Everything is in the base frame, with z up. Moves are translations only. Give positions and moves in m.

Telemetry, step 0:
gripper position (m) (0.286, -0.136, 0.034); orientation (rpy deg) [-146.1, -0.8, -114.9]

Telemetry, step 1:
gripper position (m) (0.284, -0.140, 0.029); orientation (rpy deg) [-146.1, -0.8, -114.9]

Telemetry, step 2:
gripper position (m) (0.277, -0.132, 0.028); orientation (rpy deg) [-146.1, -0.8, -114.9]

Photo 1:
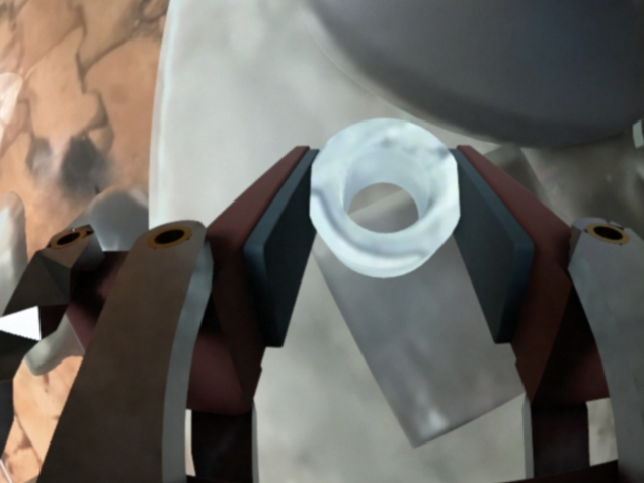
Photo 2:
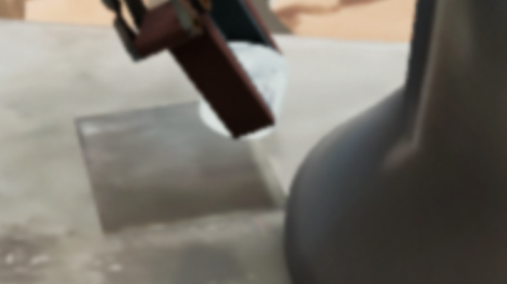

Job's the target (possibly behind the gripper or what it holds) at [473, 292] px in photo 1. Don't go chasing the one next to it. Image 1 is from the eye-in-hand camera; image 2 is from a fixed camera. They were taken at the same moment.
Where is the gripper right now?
(0.277, -0.132, 0.028)
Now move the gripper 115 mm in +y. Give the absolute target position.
(0.277, -0.017, 0.028)
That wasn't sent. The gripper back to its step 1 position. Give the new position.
(0.284, -0.140, 0.029)
